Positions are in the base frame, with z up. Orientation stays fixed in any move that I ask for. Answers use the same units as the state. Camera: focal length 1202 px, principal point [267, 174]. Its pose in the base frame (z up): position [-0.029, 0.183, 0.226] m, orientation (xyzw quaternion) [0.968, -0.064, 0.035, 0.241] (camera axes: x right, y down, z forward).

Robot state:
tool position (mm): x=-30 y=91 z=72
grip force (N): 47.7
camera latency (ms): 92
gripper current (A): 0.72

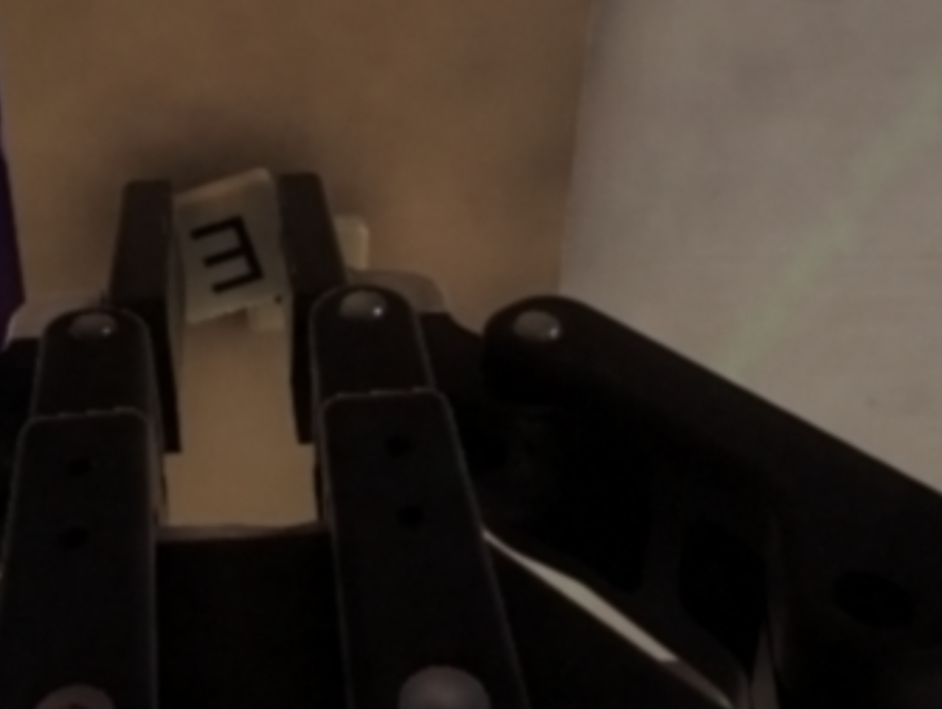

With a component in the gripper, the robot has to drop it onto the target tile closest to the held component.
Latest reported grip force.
47.7 N
